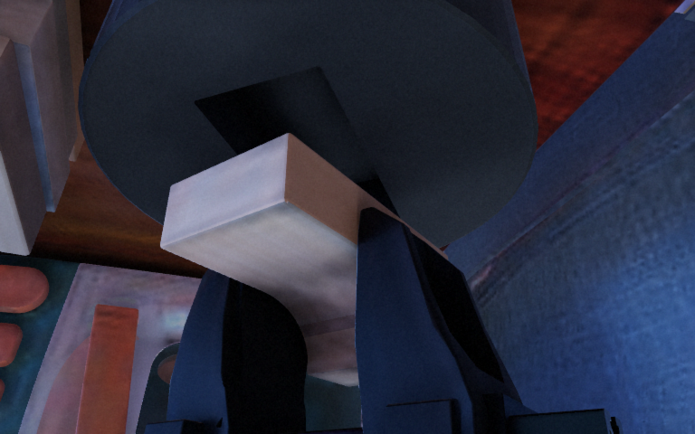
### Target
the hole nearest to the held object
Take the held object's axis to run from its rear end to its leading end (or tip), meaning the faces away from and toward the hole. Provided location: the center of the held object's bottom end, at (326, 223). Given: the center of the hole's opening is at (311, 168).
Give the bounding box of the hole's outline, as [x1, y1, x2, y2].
[192, 65, 401, 236]
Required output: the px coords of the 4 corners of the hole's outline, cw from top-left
(192, 101), (319, 65), (401, 219), (305, 236)
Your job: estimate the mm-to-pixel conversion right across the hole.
3.9
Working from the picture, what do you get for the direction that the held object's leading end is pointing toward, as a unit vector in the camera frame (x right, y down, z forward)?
[0.00, -0.88, 0.47]
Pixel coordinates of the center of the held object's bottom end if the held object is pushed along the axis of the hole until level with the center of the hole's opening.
(330, 141)
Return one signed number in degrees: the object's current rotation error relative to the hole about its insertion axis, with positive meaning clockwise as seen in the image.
-14
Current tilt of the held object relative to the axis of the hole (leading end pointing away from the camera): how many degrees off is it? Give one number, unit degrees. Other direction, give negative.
-5
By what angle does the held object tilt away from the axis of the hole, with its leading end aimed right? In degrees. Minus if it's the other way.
-2
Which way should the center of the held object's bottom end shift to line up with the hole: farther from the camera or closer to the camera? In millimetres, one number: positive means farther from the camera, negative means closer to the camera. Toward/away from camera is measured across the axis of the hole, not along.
10.9
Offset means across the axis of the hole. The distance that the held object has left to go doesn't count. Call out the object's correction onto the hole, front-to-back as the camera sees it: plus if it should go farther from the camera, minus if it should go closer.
+10.9 mm
